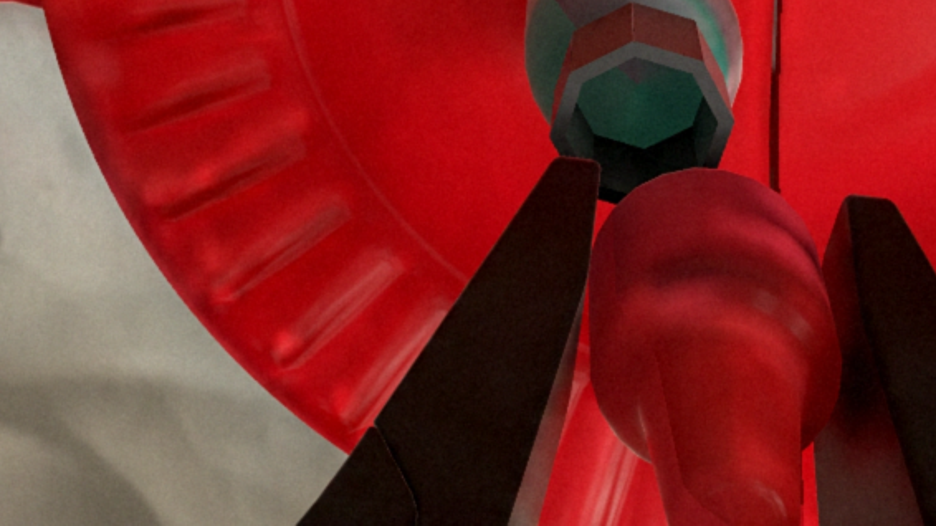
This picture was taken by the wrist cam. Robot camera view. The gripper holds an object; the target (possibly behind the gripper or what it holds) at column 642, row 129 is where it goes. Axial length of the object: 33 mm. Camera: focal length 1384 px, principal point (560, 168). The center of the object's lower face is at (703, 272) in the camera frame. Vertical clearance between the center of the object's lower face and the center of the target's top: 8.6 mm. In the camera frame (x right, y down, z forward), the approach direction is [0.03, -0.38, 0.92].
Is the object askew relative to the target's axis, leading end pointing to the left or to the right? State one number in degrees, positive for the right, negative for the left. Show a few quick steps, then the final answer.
Leading end at (703, 272)
30 mm back along its center line: (715, 492)
If it were straight, that would be at (731, 468)
The difference has a component of 17.6 px to the left
At about 14.47 px/mm, that's 17.6 / 14.47 = 1.2 mm
Its rear end leans asin(1.2 / 30) = 2° that way, so its leading end points to the right
=> 2
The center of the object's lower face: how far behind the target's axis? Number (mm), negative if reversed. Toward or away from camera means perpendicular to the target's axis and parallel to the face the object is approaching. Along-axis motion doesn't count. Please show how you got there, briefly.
Leading end at (703, 272), target at (642, 129)
Gap along the axis ≈ 8.6 mm
Pushed straight on, it lands at (697, 232)
Its miss has a component of 108.5 px away from the viewer
Scale that way ≈ 9.85 px/mm
Offset = 108.5 / 9.85 = 11.0 mm
=> 11.0
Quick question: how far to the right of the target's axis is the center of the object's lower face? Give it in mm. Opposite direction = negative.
4.0
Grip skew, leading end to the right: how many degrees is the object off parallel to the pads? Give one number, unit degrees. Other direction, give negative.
-1
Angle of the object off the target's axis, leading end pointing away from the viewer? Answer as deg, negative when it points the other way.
-4
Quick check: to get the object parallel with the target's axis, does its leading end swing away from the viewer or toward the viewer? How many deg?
4° away
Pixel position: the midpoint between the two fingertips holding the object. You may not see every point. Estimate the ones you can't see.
(699, 213)
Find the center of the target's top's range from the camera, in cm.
12.8 cm
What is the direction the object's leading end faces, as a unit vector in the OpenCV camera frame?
[0.06, -0.44, 0.89]
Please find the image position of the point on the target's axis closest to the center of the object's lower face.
(644, 164)
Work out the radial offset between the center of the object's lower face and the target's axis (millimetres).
11.7
